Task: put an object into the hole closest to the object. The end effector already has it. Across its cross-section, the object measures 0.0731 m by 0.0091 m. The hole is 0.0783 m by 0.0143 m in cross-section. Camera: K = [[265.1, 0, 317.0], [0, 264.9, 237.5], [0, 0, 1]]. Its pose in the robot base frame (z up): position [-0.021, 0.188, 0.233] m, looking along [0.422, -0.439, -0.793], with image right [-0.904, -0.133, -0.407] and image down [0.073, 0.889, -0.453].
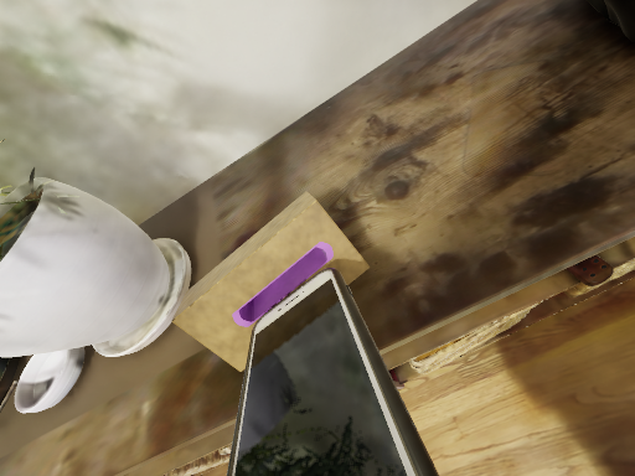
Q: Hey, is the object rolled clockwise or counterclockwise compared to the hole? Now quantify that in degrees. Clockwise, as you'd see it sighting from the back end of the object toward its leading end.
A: clockwise, 1 deg
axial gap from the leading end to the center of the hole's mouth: 13 mm
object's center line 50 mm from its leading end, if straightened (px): (307, 345)
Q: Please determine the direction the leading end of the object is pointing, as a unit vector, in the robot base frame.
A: [0.49, -0.67, -0.56]
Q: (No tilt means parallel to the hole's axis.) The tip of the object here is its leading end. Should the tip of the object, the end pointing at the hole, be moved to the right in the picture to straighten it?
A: No
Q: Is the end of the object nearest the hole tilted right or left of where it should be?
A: right
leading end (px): (295, 295)
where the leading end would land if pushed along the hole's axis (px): (293, 286)
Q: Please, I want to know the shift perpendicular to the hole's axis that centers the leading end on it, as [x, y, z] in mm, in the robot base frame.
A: [5.4, 0.6, 5.1]
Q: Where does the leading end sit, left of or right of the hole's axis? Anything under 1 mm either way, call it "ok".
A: right
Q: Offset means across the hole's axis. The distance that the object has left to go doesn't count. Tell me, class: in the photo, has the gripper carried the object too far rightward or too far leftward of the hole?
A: It has carried it too far rightward.
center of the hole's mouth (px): (283, 285)
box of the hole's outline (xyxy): [239, 247, 327, 321]
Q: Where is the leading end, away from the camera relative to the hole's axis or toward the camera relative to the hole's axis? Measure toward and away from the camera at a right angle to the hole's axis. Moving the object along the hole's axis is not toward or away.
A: away
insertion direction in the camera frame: [-0.20, -0.31, 0.93]
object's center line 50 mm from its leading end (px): (299, 345)
